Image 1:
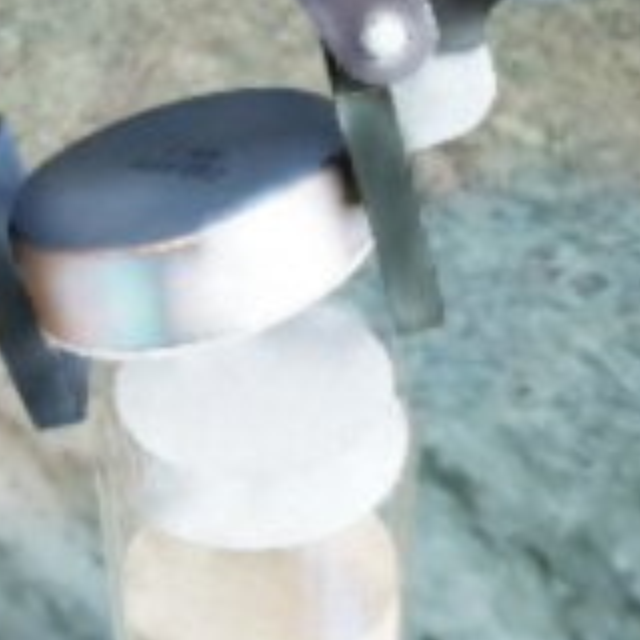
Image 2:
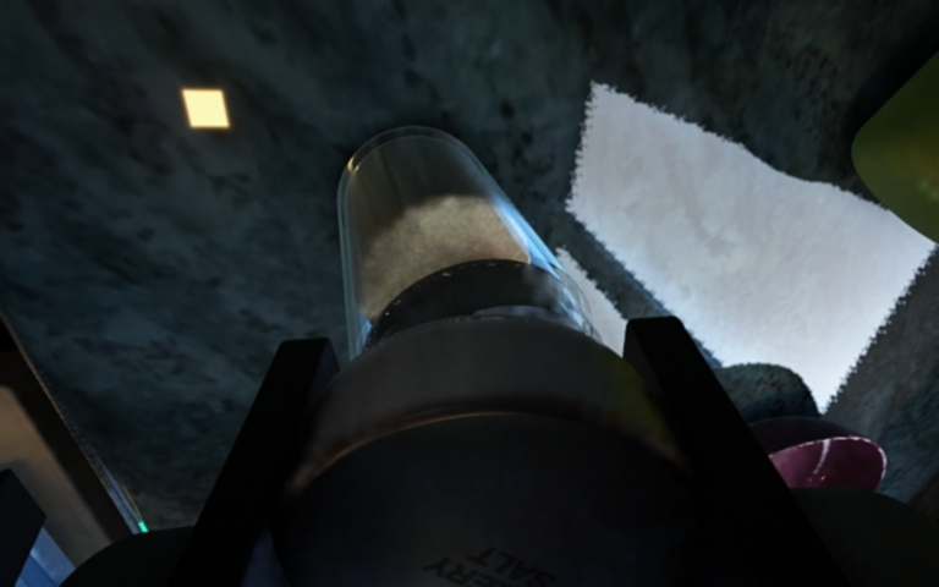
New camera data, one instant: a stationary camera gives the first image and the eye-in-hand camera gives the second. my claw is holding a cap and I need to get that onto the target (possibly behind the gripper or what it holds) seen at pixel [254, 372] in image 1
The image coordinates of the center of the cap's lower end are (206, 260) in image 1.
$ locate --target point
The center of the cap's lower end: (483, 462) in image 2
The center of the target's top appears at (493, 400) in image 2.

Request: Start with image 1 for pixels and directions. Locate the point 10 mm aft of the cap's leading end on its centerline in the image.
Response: (185, 193)
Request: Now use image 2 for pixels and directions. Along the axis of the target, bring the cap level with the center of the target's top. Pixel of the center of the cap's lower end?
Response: (457, 384)
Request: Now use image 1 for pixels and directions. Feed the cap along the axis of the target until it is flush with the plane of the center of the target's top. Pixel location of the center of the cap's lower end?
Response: (211, 347)
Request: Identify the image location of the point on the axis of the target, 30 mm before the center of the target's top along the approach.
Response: (247, 181)
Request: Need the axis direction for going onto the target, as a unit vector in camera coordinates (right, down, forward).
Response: [0.00, 0.83, 0.55]
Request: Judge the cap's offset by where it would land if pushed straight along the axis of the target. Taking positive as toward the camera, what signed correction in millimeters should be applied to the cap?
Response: +6 mm
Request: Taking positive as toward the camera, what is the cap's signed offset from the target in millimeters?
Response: -6 mm
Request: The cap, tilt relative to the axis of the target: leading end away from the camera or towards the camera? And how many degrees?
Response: 8° towards
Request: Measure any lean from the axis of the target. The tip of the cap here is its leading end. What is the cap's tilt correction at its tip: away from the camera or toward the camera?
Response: The tip needs 8° away from the camera.
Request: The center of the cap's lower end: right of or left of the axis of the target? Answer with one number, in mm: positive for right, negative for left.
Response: -6
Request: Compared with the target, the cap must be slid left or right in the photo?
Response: Right
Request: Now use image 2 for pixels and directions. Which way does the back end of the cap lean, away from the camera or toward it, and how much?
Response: Toward the camera, 11 degrees.
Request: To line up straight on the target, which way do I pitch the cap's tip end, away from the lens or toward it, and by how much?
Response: Toward the lens, 11°
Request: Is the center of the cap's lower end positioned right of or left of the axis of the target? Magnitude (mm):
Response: 5 mm left
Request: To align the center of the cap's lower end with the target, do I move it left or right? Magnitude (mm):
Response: 5 mm right
